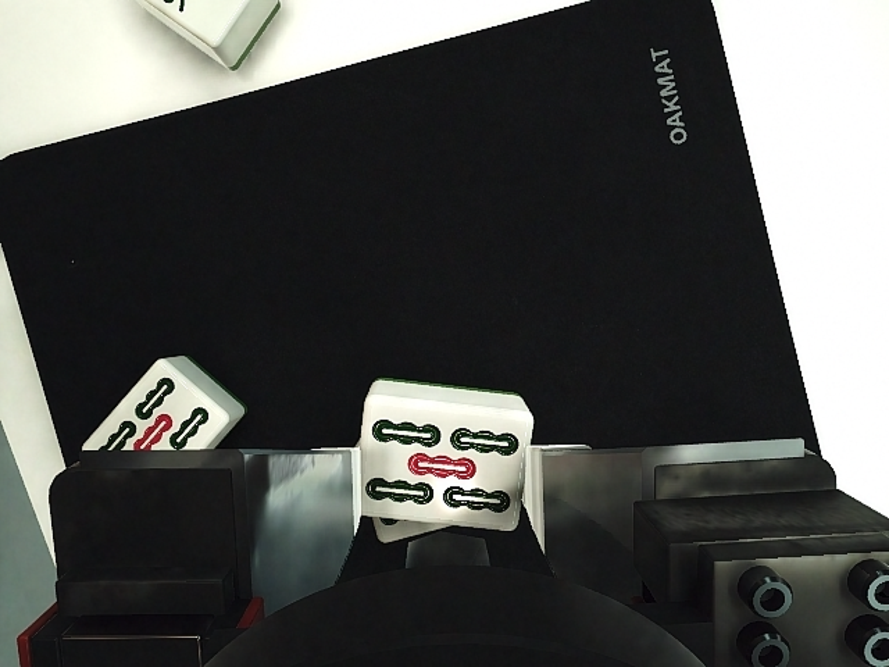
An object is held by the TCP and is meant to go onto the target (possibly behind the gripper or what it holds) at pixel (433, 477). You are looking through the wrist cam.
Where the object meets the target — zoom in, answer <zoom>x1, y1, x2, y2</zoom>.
<zoom>240, 230, 630, 620</zoom>
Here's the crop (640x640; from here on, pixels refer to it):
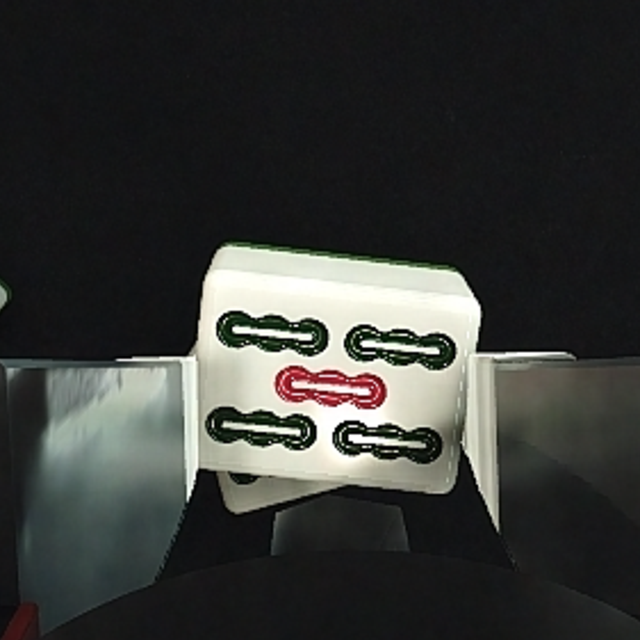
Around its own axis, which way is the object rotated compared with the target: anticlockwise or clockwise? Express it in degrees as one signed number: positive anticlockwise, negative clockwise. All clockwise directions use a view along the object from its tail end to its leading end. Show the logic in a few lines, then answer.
Across its leading end, its midline runs from [208, 328] to [450, 355]
Matched to the target, that would run from [211, 369] to [449, 313]
So it's rolled about 20° clockwise
=> -20
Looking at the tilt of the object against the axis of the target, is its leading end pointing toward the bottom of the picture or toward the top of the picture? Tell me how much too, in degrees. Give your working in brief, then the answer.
Leading end at [330, 341]
20 mm back along its center line: [332, 383]
If it were straight, that would be at [330, 368]
The difference has a component of 15.6 px toward the bottom of the picture
At about 6.27 px/mm, that's 15.6 / 6.27 = 2.5 mm
Its tail end leans asin(2.5 / 20) = 7° that way, so its leading end points toward the top of the picture
=> up, 7°
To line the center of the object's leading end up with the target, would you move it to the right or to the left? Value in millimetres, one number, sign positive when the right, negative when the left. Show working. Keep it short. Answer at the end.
Leading end at [330, 341], target at [316, 406]
Gap along the axis ≈ 9.3 mm
Pushed straight on, it lands at [329, 331]
Its miss has a component of 13.2 px to the right
Scale that way ≈ 5.26 px/mm
Offset = 13.2 / 5.26 = 2.5 mm
=> -2.5
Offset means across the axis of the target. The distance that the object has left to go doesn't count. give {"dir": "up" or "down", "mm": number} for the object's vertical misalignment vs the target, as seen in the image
{"dir": "up", "mm": 14.3}
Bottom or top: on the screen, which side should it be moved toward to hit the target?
bottom
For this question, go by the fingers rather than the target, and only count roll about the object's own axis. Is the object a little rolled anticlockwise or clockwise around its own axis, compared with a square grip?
clockwise
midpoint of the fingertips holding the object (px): [327, 384]
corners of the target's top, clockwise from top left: [185, 349], [407, 296], [447, 462], [226, 516]
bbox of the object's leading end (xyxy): [198, 237, 463, 441]
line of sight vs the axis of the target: 16°
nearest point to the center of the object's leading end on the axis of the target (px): [316, 420]
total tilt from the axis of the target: 7°
